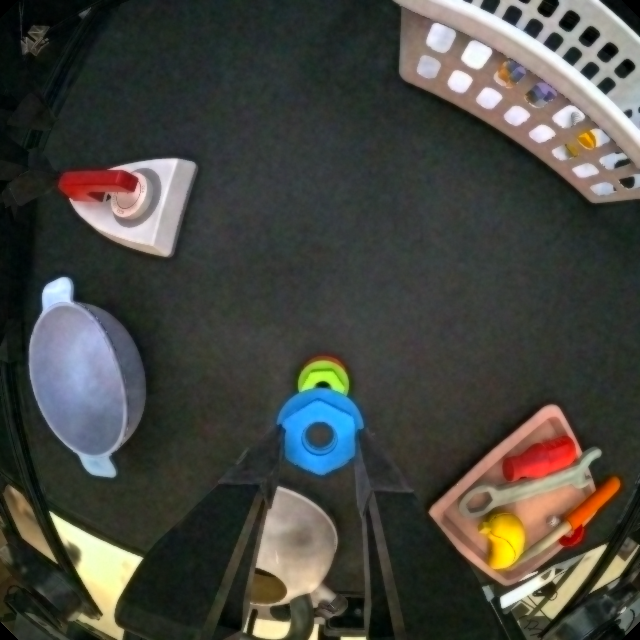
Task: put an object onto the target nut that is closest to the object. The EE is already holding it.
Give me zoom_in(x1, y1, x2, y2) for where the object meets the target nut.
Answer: zoom_in(230, 330, 410, 510)
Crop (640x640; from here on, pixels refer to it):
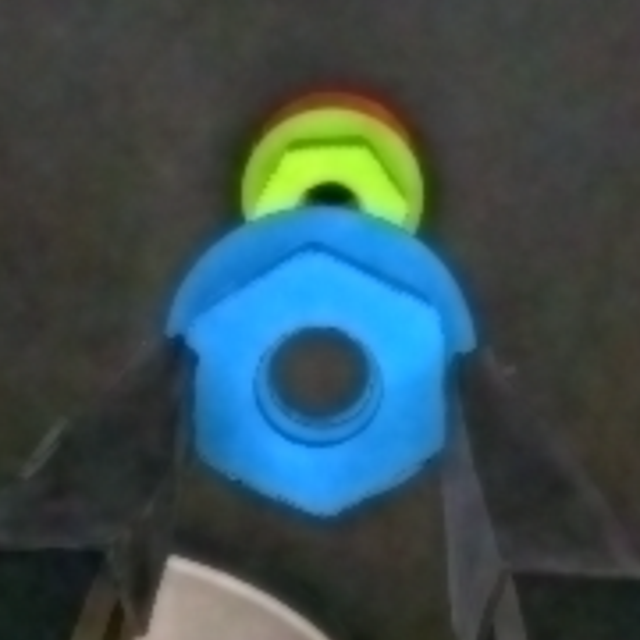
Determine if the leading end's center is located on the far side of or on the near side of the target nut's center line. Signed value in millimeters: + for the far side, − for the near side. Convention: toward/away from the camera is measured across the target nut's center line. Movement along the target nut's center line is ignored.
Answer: -6
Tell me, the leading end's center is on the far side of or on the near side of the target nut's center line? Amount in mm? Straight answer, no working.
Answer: 6 mm to the near side
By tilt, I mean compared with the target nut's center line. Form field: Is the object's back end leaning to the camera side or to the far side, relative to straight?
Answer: The back end leans 11.1° to the camera side.
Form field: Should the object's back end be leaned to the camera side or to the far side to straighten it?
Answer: The back end should be leaned 11.1° to the far side.
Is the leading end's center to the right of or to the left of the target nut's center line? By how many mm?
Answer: 1 mm right
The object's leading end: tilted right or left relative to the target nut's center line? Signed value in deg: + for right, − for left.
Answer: -0.7
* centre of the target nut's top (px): x=330, y=215
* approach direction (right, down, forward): [0.04, -0.06, 1.00]
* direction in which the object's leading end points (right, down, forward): [0.01, 0.13, 0.99]
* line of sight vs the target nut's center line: 17.0 degrees
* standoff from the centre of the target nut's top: 74 mm
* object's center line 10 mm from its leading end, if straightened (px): x=315, y=397
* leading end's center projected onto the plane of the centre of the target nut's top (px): x=336, y=183
